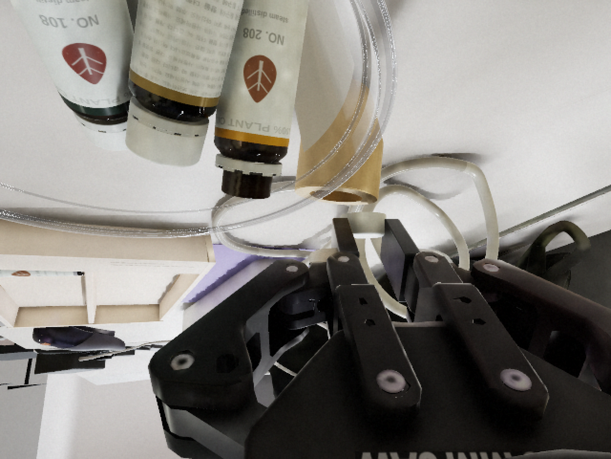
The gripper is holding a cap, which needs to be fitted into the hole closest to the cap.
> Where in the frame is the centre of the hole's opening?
(335, 196)

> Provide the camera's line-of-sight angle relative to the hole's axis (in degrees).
78

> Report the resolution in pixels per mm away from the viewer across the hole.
0.4

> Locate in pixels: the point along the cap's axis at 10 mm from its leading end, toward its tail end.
(363, 236)

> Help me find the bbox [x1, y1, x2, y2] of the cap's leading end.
[340, 211, 386, 218]

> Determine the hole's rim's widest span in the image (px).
53

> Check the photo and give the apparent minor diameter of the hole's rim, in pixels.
11

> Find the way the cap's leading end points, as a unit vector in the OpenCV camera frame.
[0.00, -0.99, 0.12]

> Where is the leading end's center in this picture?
(363, 215)

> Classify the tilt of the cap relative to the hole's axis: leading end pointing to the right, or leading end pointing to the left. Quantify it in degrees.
7 degrees left

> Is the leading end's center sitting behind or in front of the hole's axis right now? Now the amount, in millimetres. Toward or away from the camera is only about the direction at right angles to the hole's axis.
Hard to tell from this view: somewhere between 3.0 mm in front and 8.0 mm behind. A closer look or another angle would help.

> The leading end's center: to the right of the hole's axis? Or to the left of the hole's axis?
right

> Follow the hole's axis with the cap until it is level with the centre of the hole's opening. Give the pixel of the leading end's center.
(364, 199)

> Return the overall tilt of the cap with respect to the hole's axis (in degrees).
7
